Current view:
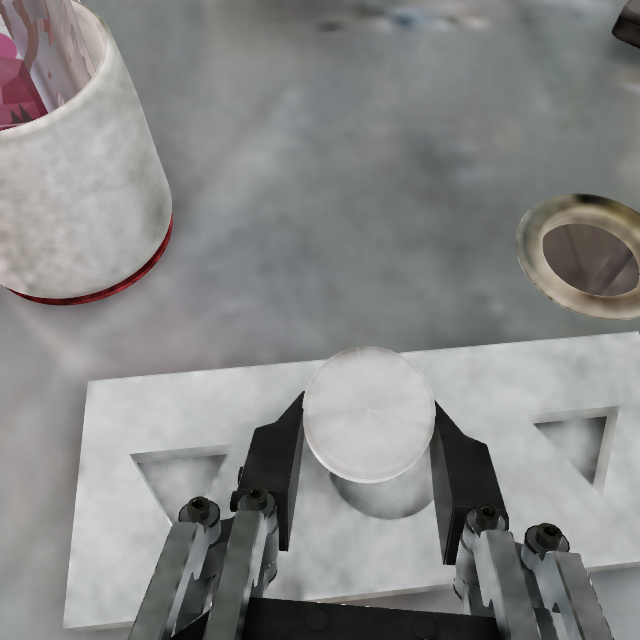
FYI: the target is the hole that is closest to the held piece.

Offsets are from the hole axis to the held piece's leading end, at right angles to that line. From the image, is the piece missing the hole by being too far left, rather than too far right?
Yes

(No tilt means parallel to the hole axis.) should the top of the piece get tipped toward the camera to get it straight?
no

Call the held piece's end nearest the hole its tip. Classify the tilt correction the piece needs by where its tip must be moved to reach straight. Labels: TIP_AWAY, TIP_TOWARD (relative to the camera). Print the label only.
TIP_TOWARD

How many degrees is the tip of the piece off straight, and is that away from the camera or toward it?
13°, away from the camera

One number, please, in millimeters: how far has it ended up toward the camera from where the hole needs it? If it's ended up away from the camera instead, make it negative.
-4.1 mm

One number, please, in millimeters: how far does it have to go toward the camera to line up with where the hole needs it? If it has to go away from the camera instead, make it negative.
+4.1 mm

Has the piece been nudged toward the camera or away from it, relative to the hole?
Away from it
